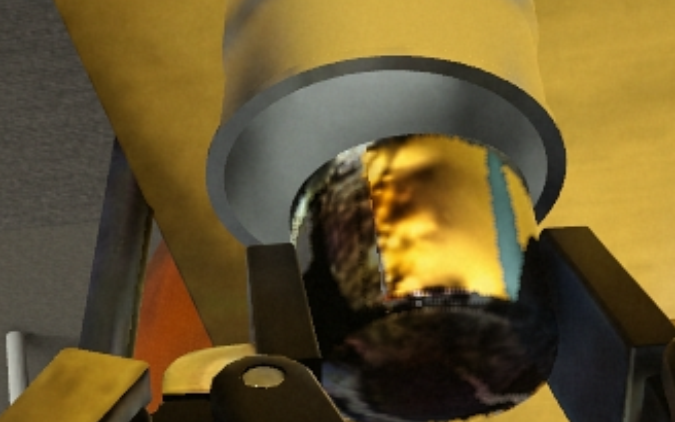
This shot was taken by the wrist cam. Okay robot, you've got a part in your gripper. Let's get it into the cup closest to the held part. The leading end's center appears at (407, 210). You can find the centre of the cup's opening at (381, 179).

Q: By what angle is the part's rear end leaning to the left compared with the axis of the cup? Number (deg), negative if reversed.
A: -3

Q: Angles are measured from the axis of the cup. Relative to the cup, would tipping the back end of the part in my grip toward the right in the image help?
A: No

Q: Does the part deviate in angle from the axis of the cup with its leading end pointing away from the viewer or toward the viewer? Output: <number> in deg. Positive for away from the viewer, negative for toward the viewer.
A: 1
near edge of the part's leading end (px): (404, 129)
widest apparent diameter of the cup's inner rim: 320 px
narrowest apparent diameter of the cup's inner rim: 203 px
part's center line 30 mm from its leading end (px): (428, 372)
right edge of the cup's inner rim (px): (546, 169)
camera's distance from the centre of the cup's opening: 19.0 cm
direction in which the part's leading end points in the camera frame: [0.00, -0.81, 0.58]
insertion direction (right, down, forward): [0.06, -0.83, 0.56]
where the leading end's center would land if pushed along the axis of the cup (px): (405, 175)
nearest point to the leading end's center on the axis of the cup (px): (383, 214)
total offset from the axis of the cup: 0.0039 m
